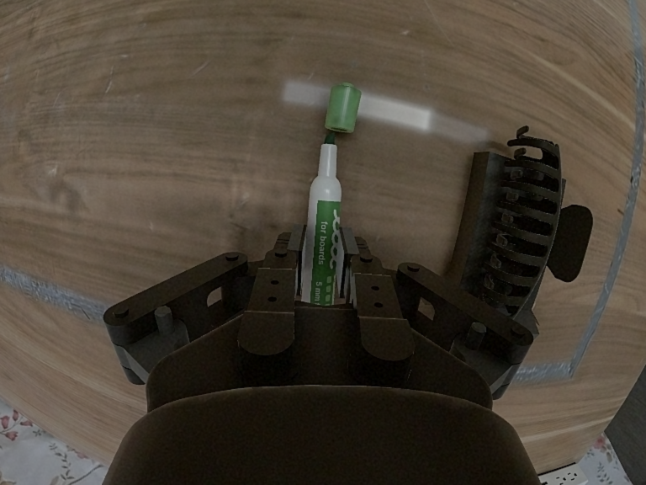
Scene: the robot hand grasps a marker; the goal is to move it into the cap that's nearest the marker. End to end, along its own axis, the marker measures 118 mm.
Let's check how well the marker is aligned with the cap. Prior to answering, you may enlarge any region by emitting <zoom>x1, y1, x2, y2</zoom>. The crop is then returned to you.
<zoom>280, 100, 380, 200</zoom>
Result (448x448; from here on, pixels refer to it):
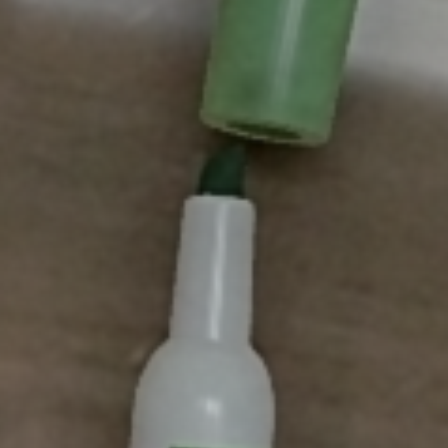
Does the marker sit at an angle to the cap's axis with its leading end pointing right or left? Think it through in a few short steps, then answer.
Leading end at (231, 145)
30 mm back along its center line: (211, 403)
If it were straight, that would be at (184, 399)
The difference has a component of 27.7 px right
At about 8.74 px/mm, that's 27.7 / 8.74 = 3.2 mm
Its tail end leans asin(3.2 / 30) = 6° that way, so its leading end points left
Answer: Left
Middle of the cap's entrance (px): (263, 130)
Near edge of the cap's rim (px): (265, 125)
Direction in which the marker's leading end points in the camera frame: [0.07, -0.98, -0.17]
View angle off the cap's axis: 82°
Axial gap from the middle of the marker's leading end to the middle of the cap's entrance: 3.7 mm
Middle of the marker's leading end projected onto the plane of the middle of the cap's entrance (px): (237, 114)
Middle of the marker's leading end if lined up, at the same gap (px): (258, 160)
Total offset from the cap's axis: 10.0 mm
